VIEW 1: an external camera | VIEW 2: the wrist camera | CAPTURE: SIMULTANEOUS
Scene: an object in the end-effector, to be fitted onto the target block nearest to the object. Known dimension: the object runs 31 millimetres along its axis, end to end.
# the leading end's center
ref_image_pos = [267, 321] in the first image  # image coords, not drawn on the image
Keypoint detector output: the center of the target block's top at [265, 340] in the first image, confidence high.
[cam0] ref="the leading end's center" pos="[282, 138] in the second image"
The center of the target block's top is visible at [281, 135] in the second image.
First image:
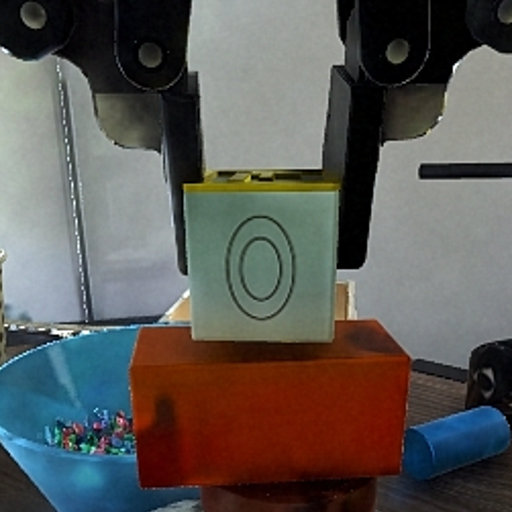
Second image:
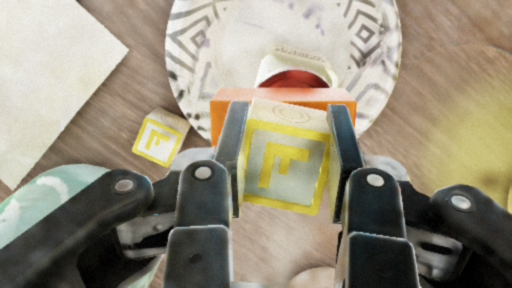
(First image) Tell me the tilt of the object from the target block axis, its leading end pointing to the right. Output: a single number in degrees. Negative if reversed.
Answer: 1
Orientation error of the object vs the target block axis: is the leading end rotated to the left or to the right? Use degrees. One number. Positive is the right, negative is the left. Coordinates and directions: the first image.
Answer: 1
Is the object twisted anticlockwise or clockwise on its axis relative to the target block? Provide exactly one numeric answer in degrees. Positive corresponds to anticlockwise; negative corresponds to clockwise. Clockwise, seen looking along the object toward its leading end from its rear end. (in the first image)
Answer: -11
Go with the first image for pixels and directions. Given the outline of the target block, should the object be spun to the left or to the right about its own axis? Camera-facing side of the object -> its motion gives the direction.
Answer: Right
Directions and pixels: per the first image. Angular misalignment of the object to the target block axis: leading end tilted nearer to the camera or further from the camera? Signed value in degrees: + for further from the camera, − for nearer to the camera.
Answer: 1
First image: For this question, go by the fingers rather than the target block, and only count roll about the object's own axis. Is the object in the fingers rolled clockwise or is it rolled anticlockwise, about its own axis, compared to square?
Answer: Clockwise
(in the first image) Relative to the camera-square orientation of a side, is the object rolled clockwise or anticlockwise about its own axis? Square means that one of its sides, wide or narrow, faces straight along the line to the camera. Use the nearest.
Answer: Clockwise
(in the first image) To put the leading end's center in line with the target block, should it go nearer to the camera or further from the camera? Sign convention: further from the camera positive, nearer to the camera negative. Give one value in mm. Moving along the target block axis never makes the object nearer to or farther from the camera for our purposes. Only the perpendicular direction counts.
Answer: -0.2
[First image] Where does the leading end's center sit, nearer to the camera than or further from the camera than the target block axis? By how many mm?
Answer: Further, 0.2 mm
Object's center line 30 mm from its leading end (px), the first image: [265, 180]
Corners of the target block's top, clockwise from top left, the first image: [137, 325], [377, 317], [414, 356], [127, 367]
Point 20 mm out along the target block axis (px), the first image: [265, 251]
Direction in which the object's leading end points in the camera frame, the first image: [0.02, 0.92, 0.40]
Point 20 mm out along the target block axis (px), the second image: [282, 152]
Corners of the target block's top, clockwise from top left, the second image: [208, 100], [357, 101], [352, 168], [211, 166]
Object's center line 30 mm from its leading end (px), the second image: [282, 167]
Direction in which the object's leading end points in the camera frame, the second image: [0.06, -0.34, 0.94]
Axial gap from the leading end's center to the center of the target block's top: 4.4 mm
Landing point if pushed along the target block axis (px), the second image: [282, 134]
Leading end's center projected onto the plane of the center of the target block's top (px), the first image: [267, 339]
